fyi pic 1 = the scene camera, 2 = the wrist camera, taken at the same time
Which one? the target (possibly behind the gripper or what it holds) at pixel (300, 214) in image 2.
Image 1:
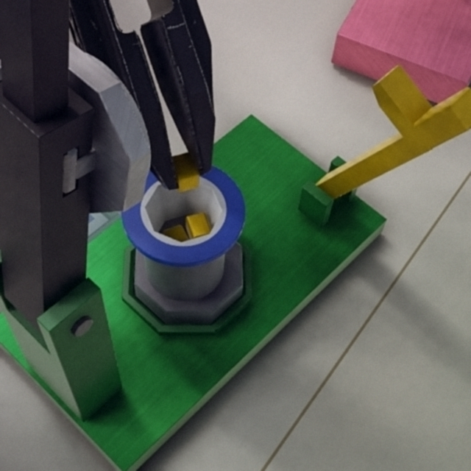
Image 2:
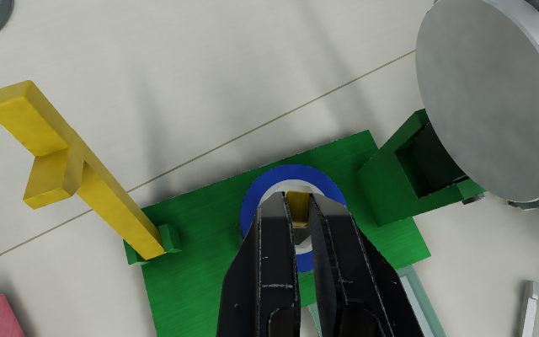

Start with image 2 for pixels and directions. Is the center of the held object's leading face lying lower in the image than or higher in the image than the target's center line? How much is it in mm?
3.2 mm lower
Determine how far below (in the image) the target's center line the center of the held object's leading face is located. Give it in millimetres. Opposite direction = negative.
+3.2
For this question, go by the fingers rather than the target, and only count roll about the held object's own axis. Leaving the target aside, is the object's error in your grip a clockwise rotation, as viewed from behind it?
Yes
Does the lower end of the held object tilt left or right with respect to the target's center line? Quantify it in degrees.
0°
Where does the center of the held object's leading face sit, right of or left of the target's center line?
Left
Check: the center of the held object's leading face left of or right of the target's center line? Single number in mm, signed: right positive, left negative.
-4.7
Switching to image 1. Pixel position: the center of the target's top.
[177, 237]
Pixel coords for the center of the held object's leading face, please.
[184, 178]
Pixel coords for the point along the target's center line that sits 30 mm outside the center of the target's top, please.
[175, 193]
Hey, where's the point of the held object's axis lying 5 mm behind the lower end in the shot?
[183, 170]
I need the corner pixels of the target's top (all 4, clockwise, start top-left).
[161, 230], [180, 222], [193, 245], [173, 253]
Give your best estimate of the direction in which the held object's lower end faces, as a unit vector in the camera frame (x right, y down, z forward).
[-0.05, 0.50, 0.86]
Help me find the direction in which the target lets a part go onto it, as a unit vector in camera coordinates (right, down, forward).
[-0.05, 0.51, 0.86]
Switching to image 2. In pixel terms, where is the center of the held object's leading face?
[295, 210]
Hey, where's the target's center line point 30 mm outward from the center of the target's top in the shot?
[308, 202]
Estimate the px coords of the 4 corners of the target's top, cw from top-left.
[291, 202], [309, 202], [309, 226], [292, 226]
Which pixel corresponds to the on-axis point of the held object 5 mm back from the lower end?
[296, 208]
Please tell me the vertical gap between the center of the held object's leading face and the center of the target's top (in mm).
31.9
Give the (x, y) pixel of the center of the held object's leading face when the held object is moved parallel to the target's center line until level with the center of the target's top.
[290, 221]
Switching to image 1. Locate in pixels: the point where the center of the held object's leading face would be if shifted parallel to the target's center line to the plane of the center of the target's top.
[184, 226]
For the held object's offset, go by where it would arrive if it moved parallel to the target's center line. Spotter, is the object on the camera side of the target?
No
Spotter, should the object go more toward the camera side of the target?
Yes
